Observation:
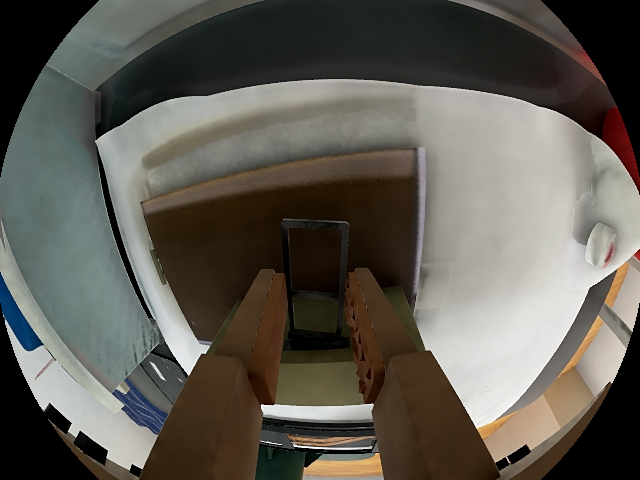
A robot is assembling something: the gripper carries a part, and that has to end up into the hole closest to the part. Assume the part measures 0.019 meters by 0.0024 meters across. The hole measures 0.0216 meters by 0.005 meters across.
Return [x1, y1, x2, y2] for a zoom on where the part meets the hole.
[230, 200, 440, 410]
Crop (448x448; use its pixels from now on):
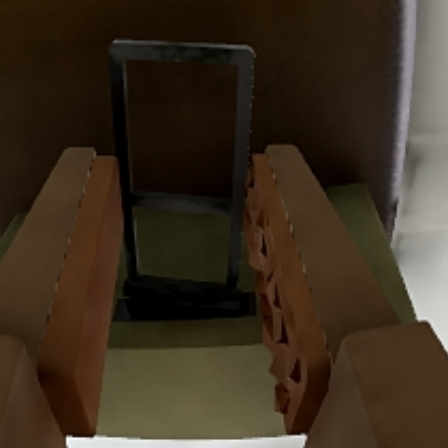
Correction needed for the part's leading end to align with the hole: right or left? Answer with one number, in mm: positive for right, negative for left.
-0.1
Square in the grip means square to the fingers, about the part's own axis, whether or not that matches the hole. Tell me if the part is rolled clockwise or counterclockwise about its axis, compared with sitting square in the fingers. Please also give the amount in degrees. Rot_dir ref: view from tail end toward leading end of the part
clockwise, 9.8°
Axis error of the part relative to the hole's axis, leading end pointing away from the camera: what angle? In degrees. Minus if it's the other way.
3.5
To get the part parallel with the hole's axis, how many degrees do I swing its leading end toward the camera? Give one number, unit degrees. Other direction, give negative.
3.5
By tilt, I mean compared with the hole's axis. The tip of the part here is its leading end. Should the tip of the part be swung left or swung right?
It should be swung right.
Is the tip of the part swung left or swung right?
It's swung left.
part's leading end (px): (182, 299)
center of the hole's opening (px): (183, 308)
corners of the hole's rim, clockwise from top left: (124, 299), (248, 293), (249, 315), (118, 320)
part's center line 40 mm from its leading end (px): (179, 65)
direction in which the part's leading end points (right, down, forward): [0.00, 0.92, 0.39]
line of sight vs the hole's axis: 43.3°
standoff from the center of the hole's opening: 2.4 mm
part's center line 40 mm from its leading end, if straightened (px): (125, 66)
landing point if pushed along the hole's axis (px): (184, 308)
